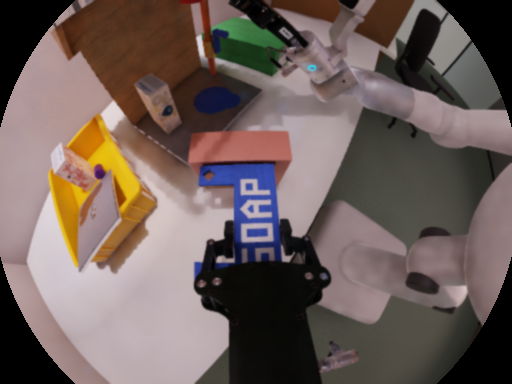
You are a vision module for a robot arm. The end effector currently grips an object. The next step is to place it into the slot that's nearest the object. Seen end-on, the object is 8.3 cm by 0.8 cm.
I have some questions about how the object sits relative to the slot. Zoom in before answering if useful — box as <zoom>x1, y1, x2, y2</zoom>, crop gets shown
<zoom>160, 140, 300, 280</zoom>
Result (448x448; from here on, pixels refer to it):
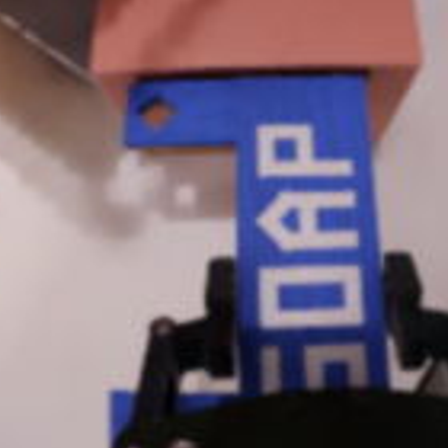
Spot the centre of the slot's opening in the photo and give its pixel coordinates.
(253, 76)
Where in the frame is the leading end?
(245, 83)
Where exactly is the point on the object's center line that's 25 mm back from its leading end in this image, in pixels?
(245, 147)
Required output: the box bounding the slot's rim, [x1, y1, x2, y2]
[134, 68, 372, 84]
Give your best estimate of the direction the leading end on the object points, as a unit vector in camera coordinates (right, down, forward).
[-0.04, -0.92, 0.39]
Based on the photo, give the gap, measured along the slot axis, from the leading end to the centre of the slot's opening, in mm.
3.0 mm
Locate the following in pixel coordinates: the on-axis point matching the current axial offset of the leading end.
(253, 83)
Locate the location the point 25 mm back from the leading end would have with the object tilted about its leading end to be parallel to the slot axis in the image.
(246, 150)
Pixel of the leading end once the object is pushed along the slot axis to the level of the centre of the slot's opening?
(245, 75)
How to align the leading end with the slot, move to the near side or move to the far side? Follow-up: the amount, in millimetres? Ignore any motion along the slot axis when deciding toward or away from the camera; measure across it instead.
Can't tell exactly from this view: somewhere between 2.0 mm to the near side and 9.0 mm to the far side. I'd look again from closer, or from another side.
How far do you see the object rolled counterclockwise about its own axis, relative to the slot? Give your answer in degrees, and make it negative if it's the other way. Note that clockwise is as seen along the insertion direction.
1
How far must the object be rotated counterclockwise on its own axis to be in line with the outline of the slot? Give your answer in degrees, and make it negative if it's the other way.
-1
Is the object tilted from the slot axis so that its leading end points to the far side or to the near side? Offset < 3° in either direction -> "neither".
far side
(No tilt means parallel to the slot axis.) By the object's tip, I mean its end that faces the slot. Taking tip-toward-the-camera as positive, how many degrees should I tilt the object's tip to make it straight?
7 degrees
